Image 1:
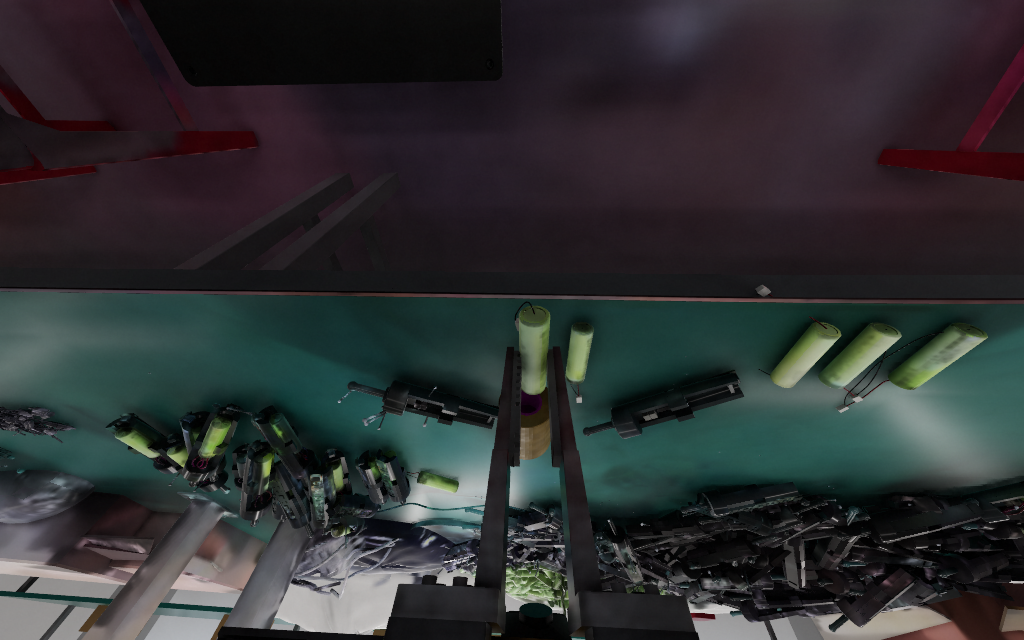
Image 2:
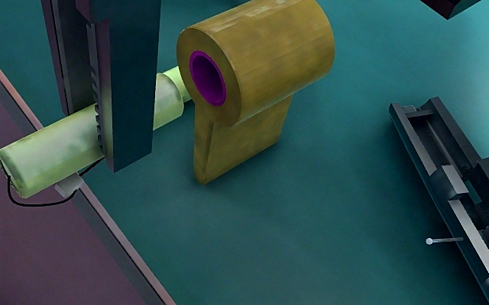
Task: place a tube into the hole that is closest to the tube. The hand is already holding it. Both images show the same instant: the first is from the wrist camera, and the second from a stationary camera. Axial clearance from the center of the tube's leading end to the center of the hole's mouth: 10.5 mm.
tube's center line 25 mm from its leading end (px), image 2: [99, 130]
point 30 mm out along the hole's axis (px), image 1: [527, 368]
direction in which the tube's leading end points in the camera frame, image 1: [0.03, 0.77, 0.63]
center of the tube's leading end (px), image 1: [532, 385]
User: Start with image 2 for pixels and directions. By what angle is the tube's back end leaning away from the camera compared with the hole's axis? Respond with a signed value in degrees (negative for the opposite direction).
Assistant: +1
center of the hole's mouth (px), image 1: [526, 401]
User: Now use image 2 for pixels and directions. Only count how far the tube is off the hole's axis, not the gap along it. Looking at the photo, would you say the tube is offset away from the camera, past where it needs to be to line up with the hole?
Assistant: Yes
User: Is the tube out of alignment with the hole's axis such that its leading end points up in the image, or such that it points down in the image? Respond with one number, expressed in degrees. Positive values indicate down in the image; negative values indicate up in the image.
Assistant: -1
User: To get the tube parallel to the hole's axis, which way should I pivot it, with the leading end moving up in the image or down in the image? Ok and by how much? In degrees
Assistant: 1° down
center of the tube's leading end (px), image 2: [171, 93]
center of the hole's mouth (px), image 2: [207, 79]
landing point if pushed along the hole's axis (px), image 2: [199, 80]
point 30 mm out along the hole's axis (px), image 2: [121, 120]
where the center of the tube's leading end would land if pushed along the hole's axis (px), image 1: [532, 396]
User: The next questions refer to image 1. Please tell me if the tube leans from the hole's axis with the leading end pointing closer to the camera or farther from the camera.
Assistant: closer
